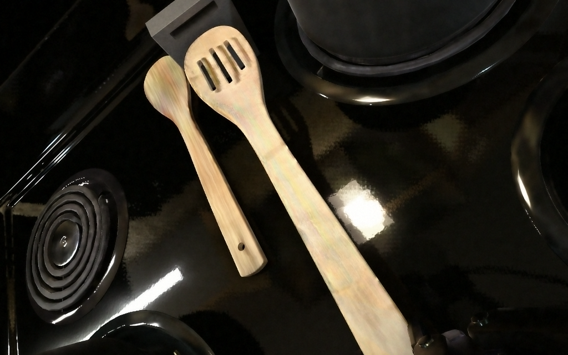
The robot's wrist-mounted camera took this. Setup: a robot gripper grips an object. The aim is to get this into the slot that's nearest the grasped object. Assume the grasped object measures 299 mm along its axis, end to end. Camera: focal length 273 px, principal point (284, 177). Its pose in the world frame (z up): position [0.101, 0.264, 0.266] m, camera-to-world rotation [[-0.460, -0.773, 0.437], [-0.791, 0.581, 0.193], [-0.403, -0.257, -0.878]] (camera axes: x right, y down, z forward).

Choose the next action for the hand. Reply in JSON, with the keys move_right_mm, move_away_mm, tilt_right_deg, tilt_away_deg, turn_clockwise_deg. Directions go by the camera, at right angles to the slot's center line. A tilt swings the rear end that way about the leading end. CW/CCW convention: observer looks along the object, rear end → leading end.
{"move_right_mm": 0.2, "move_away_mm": -11.3, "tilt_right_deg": 0, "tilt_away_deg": 1, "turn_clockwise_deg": 0}
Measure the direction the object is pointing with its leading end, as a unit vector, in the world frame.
[1.00, 0.00, -0.01]
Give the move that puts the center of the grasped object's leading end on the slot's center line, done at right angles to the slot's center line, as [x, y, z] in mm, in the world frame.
[0.0, -2.4, 11.0]
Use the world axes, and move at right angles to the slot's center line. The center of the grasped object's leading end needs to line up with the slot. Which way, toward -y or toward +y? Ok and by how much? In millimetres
2 mm -y
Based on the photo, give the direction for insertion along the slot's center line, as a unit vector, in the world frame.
[1.00, 0.00, 0.00]
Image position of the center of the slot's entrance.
(194, 21)
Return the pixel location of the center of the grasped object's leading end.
(203, 36)
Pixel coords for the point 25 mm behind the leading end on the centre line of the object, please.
(213, 52)
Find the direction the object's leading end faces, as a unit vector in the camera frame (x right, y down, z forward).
[-0.45, -0.77, 0.45]
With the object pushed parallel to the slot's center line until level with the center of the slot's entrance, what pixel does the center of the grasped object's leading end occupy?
(201, 32)
